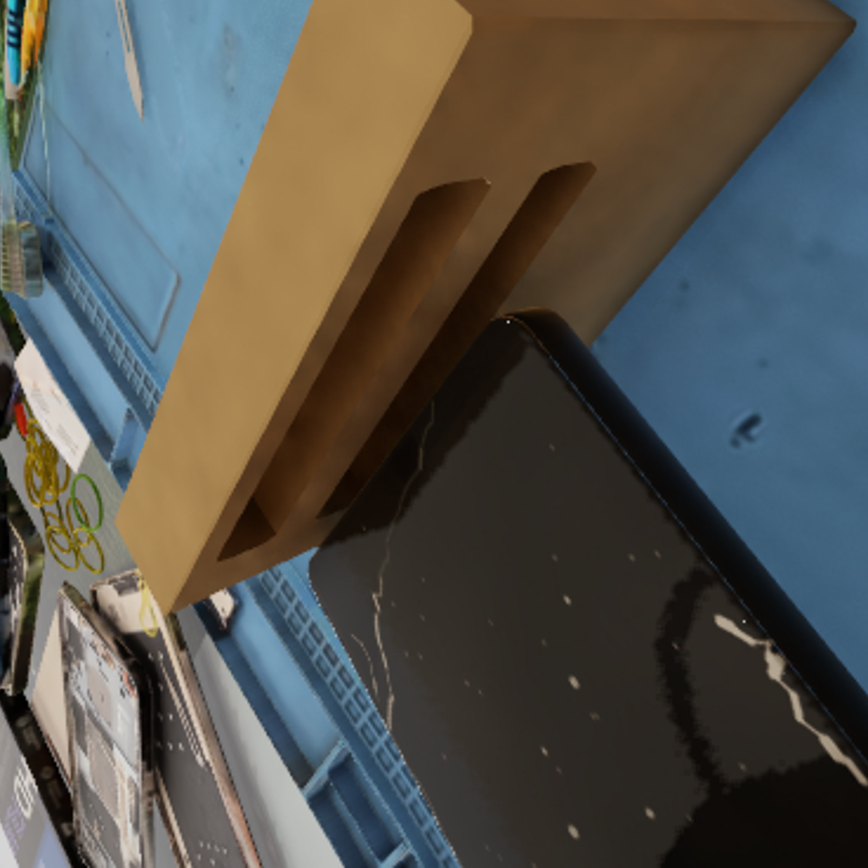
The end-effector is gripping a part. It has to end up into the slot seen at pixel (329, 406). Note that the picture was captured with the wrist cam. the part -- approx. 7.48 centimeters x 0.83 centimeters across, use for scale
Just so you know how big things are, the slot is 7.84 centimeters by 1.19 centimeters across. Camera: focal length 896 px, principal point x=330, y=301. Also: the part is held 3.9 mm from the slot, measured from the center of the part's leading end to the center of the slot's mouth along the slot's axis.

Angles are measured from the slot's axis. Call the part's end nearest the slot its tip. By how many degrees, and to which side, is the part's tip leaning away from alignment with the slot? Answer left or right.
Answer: 3 degrees, right
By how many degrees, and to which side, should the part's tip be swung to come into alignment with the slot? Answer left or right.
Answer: 3 degrees, left
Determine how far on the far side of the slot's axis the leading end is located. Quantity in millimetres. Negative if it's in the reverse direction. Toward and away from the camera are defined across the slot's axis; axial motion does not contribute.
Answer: 23
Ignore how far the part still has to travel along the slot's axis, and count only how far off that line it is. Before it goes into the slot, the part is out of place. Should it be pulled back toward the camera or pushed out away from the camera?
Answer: Pulled back
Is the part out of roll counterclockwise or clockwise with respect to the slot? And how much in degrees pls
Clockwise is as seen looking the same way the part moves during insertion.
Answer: counterclockwise, 1 deg
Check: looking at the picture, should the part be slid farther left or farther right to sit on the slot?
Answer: Farther left
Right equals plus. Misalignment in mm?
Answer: 5 mm
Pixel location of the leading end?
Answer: x=401, y=450
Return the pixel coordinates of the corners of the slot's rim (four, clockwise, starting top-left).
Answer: x=421, y=187, x=498, y=175, x=273, y=539, x=212, y=565
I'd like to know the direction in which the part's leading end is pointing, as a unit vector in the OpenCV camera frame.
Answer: [-0.49, -0.74, 0.46]
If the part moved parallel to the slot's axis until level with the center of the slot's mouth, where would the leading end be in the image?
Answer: x=387, y=430
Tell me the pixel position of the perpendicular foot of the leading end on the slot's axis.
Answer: x=345, y=428
